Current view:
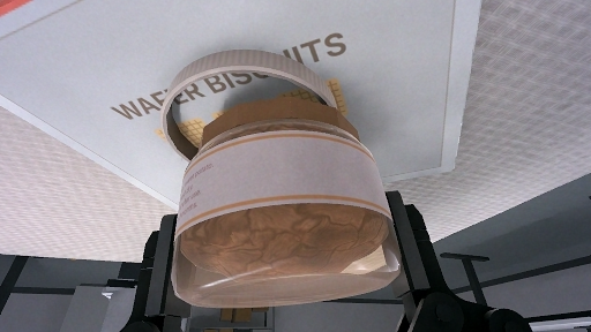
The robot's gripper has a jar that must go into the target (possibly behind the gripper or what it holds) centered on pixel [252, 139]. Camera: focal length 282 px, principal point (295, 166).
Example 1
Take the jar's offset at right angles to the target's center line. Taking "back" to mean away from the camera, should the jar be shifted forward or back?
forward
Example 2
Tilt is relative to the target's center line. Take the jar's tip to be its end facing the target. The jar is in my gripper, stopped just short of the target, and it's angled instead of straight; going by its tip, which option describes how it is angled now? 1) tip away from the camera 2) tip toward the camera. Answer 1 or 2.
2
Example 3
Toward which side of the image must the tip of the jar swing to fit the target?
Right
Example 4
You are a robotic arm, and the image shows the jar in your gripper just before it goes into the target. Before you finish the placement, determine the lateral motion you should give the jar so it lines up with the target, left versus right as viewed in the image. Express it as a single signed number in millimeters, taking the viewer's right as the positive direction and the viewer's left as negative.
-13.2 mm
